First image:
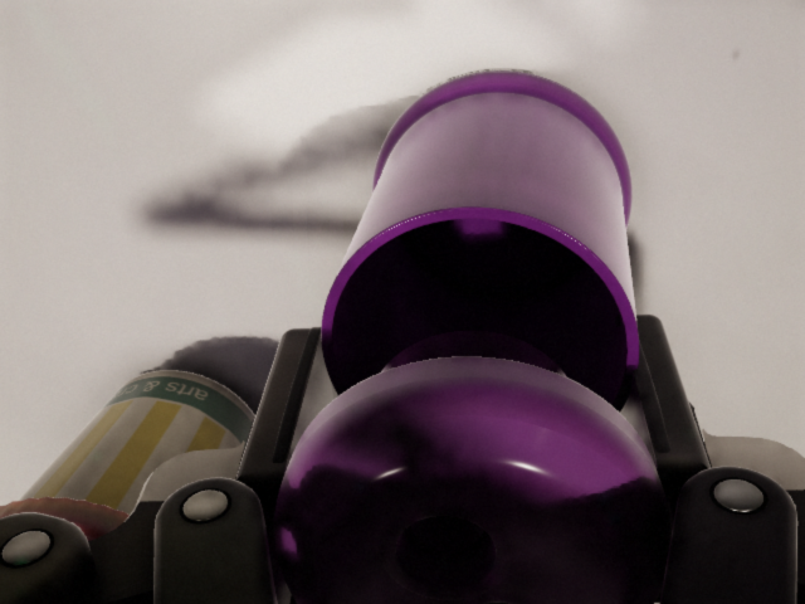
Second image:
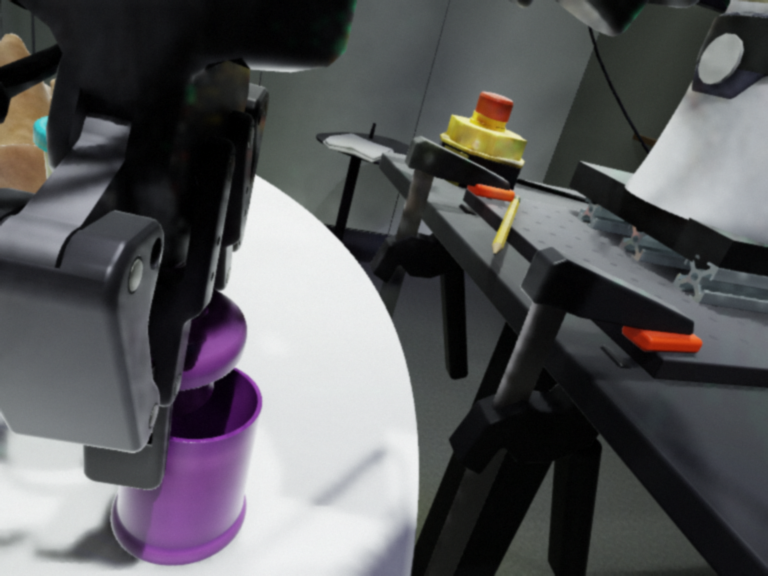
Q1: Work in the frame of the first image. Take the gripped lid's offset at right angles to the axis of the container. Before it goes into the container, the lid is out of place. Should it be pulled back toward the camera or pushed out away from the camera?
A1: Pulled back

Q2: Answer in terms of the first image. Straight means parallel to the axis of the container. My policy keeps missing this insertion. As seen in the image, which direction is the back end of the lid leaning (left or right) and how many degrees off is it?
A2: Right, 4 degrees
